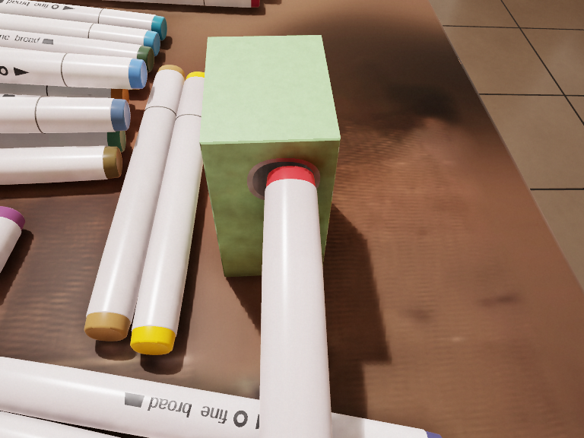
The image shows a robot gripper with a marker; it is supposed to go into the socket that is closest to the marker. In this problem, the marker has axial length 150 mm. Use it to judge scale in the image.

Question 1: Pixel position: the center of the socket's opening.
(283, 181)
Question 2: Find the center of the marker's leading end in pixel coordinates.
(290, 177)
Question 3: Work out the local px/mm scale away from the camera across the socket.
2.2
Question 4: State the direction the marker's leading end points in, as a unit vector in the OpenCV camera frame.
[-0.02, -0.85, 0.53]
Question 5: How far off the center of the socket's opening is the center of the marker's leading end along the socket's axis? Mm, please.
1.8 mm
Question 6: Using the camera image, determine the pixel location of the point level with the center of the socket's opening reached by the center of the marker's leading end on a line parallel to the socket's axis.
(290, 173)
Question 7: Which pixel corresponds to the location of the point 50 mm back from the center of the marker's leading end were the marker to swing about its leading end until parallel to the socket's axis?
(304, 333)
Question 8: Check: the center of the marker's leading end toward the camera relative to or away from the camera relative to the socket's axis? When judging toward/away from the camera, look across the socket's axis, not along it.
toward
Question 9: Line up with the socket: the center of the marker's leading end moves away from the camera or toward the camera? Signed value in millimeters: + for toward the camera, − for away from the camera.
-3.4
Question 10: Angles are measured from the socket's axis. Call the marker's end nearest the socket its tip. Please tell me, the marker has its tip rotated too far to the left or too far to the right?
Too far to the right.
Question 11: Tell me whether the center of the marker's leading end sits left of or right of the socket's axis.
right
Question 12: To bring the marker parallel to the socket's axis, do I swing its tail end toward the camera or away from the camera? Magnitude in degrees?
toward, 5 deg
